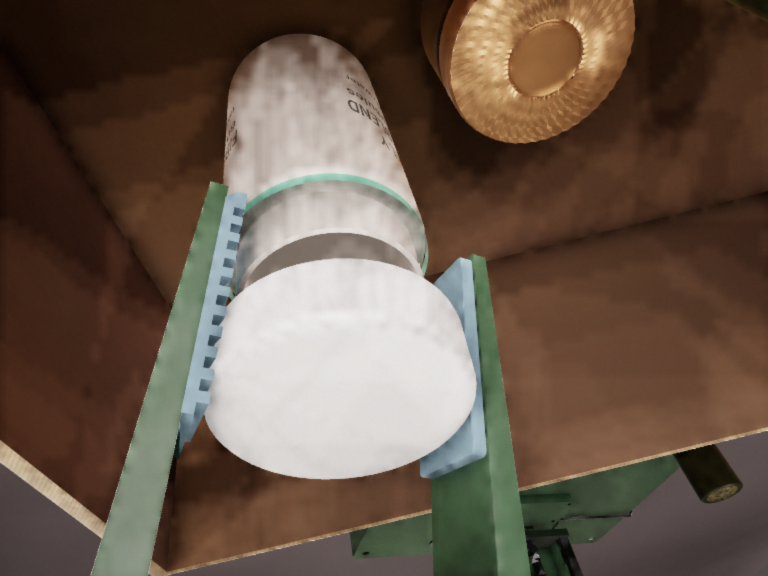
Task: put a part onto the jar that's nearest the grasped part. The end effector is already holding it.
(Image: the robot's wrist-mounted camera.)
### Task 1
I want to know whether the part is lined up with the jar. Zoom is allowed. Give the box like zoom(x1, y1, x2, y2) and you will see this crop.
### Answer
zoom(170, 160, 510, 500)
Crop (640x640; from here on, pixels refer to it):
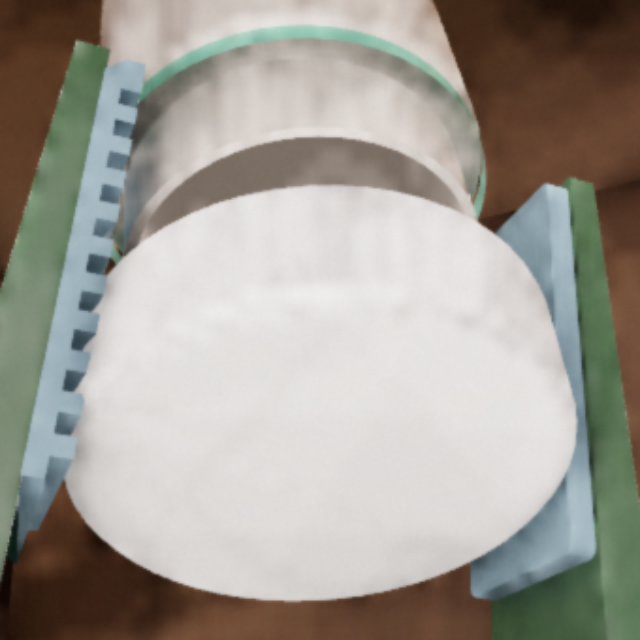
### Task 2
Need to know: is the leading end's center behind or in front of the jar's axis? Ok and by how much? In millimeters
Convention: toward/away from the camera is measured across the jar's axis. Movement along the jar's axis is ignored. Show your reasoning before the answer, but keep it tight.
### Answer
Leading end at (318, 356), jar at (306, 270)
Gap along the axis ≈ 15.3 mm
Pushed straight on, it lands at (304, 259)
Its miss has a component of 11.5 px toward the viewer
Scale that way ≈ 5.95 px/mm
Offset = 11.5 / 5.95 = 1.9 mm
Answer: In front, 1.9 mm
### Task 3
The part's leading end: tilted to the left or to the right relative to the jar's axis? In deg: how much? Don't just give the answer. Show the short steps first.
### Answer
Leading end at (318, 356)
10 mm back along its center line: (323, 430)
If it were straight, that would be at (330, 430)
The difference has a component of 6.5 px to the left
At about 9.84 px/mm, that's 6.5 / 9.84 = 0.7 mm
Its back end leans asin(0.7 / 10) = 4° that way, so its leading end points to the right
Answer: Right, 4°
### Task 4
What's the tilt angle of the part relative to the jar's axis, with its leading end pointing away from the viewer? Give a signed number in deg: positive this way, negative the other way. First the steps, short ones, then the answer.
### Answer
Leading end at (318, 356)
10 mm back along its center line: (323, 430)
If it were straight, that would be at (330, 430)
The difference has a component of 0.6 px toward the viewer
At about 5.92 px/mm, that's 0.6 / 5.92 = 0.1 mm
Its back end leans asin(0.1 / 10) = 1° that way, so its leading end points away from the viewer
Answer: 1
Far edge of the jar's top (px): (324, 383)
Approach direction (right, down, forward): [-0.17, -0.68, 0.72]
